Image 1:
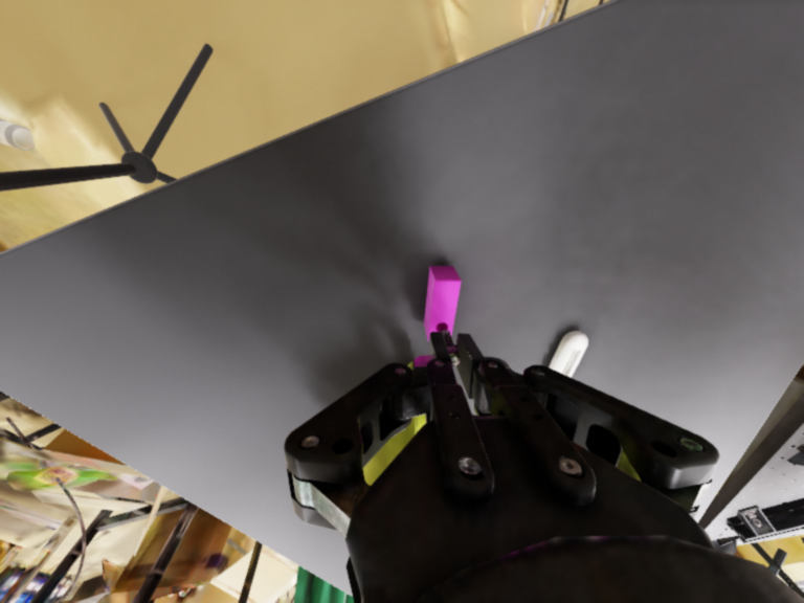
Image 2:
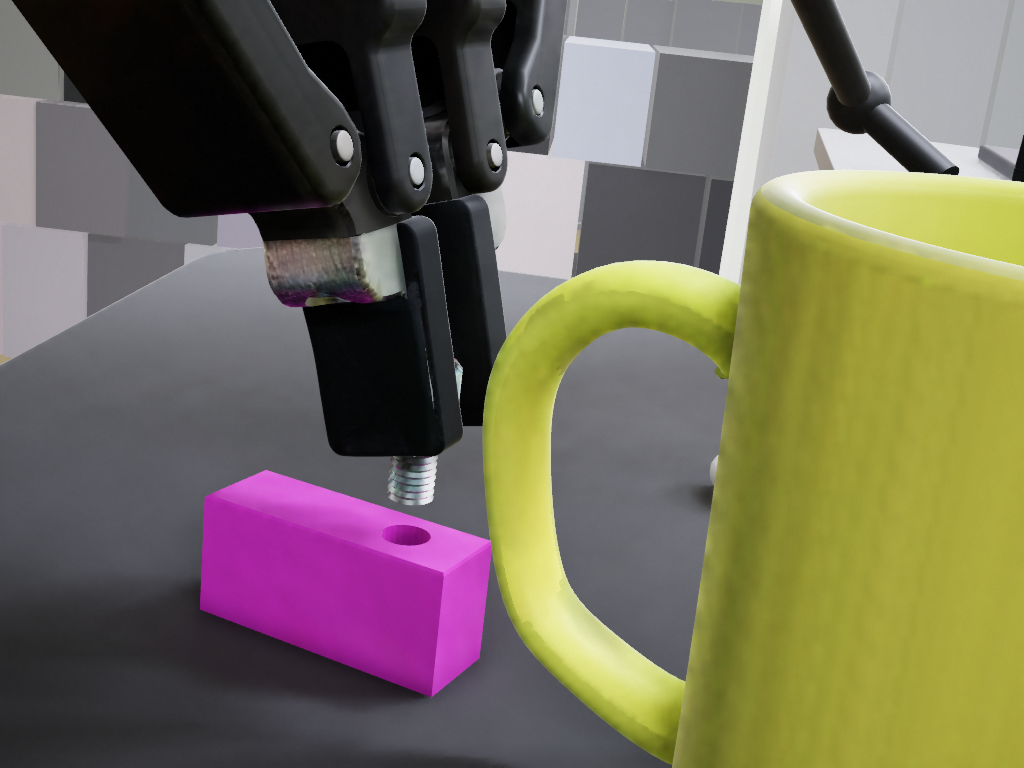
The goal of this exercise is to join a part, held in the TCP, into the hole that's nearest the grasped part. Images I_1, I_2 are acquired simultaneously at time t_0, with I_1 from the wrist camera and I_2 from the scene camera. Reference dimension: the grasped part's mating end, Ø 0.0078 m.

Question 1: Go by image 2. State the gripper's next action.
It's lined up and straight, so guide it straight in.
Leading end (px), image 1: (444, 334)
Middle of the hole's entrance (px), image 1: (442, 327)
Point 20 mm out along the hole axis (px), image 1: (448, 346)
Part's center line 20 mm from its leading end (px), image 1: (450, 355)
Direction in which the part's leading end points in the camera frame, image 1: [-0.04, -0.53, 0.85]
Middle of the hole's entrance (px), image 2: (405, 535)
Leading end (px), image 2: (410, 495)
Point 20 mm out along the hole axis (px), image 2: (415, 424)
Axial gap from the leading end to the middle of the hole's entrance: 7 mm
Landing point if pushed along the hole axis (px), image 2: (406, 535)
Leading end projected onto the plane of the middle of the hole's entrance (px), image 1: (442, 327)
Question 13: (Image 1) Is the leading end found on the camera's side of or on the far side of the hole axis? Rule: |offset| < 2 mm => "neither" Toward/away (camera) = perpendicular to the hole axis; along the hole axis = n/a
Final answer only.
neither
